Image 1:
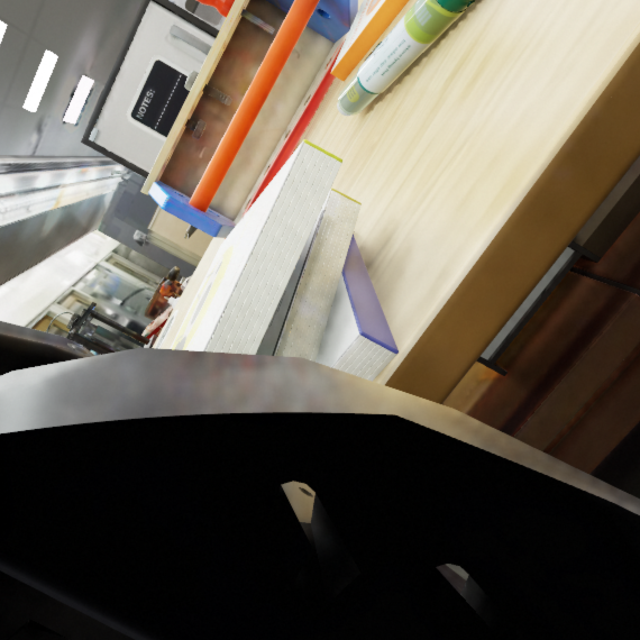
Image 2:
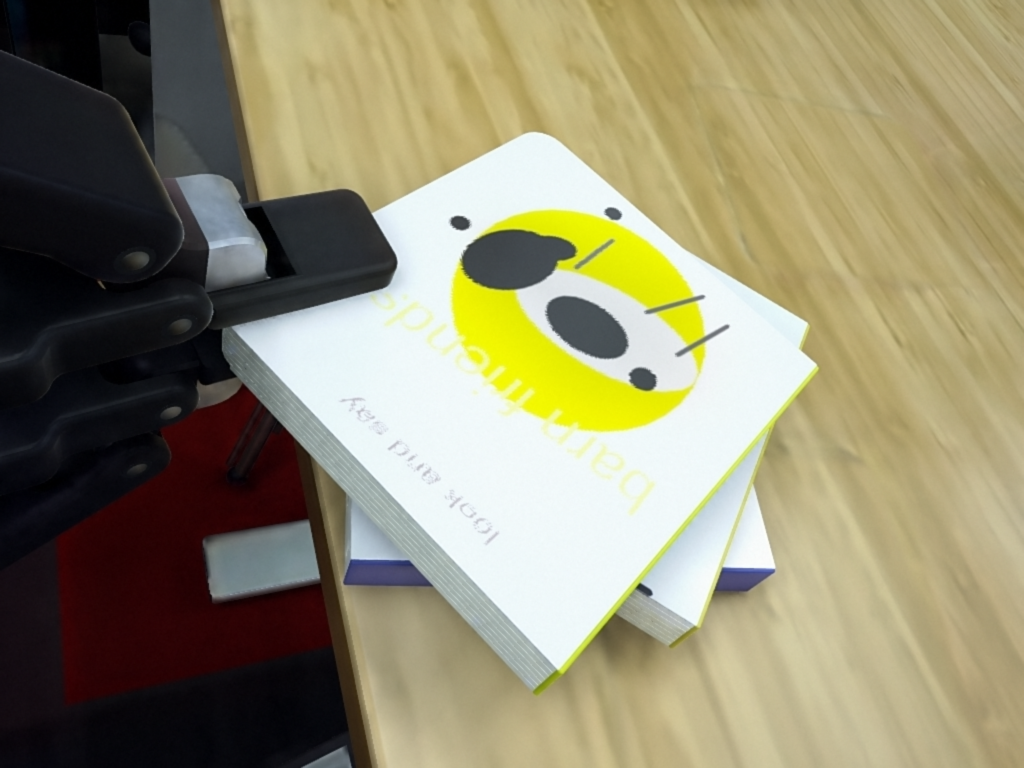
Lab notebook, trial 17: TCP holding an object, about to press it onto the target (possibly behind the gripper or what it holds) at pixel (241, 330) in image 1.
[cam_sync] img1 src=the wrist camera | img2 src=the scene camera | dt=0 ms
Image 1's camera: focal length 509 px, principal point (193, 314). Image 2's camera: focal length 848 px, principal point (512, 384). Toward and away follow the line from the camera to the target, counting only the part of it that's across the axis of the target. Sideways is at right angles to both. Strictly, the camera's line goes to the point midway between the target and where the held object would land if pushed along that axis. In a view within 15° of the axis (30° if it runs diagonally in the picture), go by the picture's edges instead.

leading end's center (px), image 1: (237, 323)
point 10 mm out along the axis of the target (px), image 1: (220, 319)
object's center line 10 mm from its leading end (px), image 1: (213, 310)
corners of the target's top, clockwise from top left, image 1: (332, 185), (259, 401), (167, 448), (231, 293)
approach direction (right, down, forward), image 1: [0.88, 0.46, 0.12]
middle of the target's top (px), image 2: (601, 354)
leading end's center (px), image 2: (527, 378)
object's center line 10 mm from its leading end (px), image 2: (542, 351)
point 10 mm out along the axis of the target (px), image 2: (617, 330)
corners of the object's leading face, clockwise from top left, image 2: (196, 352), (522, 169), (788, 398), (534, 698)
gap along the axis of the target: 8 mm
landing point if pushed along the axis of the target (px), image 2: (516, 398)
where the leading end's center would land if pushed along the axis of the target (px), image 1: (257, 333)

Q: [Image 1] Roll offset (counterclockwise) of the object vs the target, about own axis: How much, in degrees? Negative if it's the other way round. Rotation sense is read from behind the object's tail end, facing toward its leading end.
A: -14

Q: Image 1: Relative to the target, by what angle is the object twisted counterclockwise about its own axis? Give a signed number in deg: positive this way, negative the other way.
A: -14

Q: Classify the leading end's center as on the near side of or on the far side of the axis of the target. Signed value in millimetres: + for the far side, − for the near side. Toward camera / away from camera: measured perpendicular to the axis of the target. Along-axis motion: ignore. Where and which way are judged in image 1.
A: -27

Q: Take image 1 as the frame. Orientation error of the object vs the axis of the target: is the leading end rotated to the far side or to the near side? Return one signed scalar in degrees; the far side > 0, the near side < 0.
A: -1
